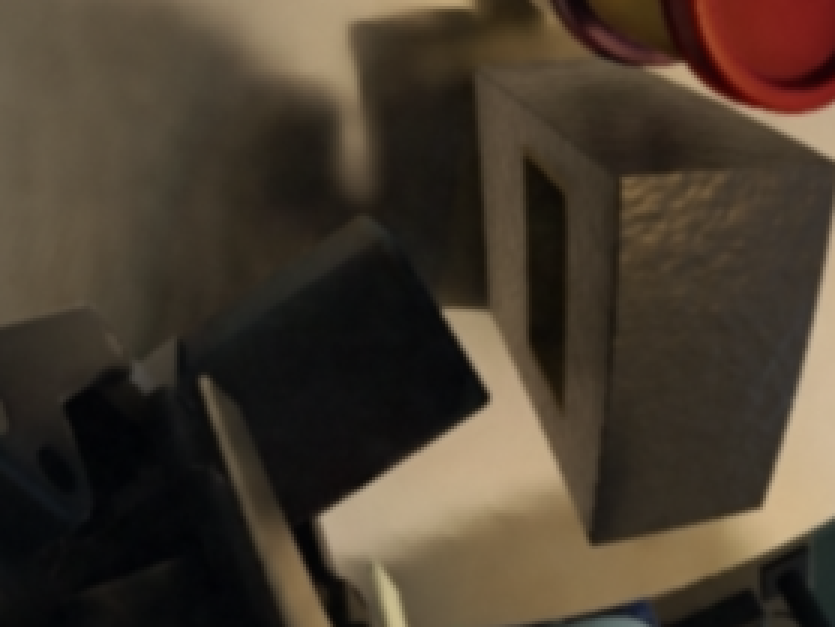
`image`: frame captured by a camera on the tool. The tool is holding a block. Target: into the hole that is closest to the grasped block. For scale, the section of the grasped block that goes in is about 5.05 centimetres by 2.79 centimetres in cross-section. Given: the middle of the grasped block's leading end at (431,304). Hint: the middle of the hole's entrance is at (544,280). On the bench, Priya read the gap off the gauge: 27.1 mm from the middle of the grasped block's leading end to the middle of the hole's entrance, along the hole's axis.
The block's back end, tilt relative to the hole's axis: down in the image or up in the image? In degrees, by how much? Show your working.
Leading end at (431,304)
50 mm back along its center line: (260,418)
If it were straight, that would be at (227,335)
The difference has a component of 87.0 px down in the image
At about 4.09 px/mm, that's 87.0 / 4.09 = 21.3 mm
Its back end leans asin(21.3 / 50) = 25° that way, so its leading end points up in the image
Final answer: down, 25°

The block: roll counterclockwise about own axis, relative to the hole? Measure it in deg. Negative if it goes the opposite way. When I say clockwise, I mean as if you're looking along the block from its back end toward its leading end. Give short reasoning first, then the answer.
Across its leading end, its midline runs from (379,220) to (476,379)
Matched to the hole, that would run from (383,223) to (472,374)
So it's rolled about 6° counterclockwise
Final answer: 6

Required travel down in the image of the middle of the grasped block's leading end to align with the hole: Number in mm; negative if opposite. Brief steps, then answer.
Leading end at (431,304), hole at (544,280)
Gap along the axis ≈ 27.1 mm
Pushed straight in, it lands at (539,289)
Its miss has a component of 8.1 px down in the image
Scale that way ≈ 4.15 px/mm
Offset = 8.1 / 4.15 = 2.0 mm
Final answer: -2.0
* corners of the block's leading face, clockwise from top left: (366,209), (395,233), (496,402), (458,359)
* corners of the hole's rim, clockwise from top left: (523,151), (566,195), (562,411), (528,342)
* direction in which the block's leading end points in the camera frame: [0.83, -0.55, -0.05]
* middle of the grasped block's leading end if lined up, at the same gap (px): (432,296)
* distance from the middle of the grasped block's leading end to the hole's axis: 6.6 mm
